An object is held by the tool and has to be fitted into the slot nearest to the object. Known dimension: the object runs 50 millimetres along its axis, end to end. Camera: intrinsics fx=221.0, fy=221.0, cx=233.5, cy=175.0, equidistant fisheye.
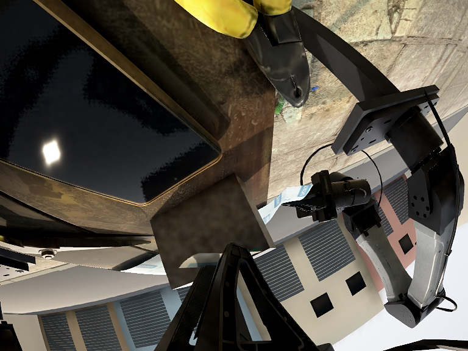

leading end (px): (250, 256)
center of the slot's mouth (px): (247, 253)
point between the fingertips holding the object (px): (227, 257)
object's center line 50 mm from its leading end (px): (188, 259)
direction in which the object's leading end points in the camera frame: [0.71, 0.21, 0.67]
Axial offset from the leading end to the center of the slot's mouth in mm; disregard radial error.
Unclear at this size: about 23 to 43 mm. A closer look would help.
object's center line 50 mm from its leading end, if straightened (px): (222, 259)
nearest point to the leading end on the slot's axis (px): (236, 254)
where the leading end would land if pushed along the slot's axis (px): (259, 255)
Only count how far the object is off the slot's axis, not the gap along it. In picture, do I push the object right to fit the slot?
No
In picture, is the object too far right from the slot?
Yes
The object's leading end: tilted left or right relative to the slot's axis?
right
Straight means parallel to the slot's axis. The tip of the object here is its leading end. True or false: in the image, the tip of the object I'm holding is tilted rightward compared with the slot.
True
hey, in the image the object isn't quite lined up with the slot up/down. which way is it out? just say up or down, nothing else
down
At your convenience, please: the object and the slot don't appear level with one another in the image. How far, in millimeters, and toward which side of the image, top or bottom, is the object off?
Toward the bottom, 1.9 mm
